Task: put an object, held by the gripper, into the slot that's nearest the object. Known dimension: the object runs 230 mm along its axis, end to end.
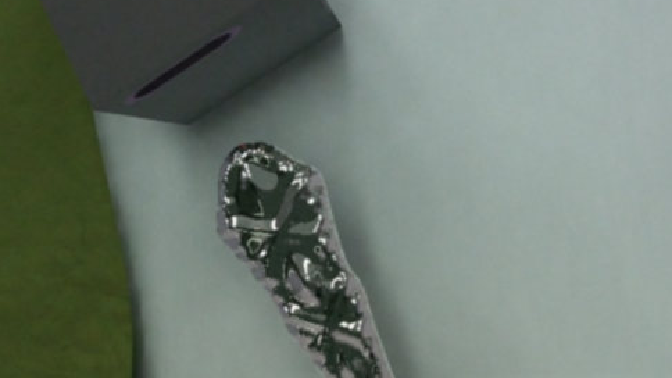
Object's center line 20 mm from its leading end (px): [282, 229]
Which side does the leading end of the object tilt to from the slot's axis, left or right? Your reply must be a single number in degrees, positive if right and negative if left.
-1.0
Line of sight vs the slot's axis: 70.1 deg
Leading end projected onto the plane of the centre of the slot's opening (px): [190, 62]
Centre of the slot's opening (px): [182, 66]
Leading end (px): [236, 147]
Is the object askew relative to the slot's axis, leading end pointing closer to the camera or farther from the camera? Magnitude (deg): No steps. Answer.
1.4 deg closer
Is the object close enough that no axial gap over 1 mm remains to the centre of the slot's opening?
No
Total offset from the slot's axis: 0.2 cm
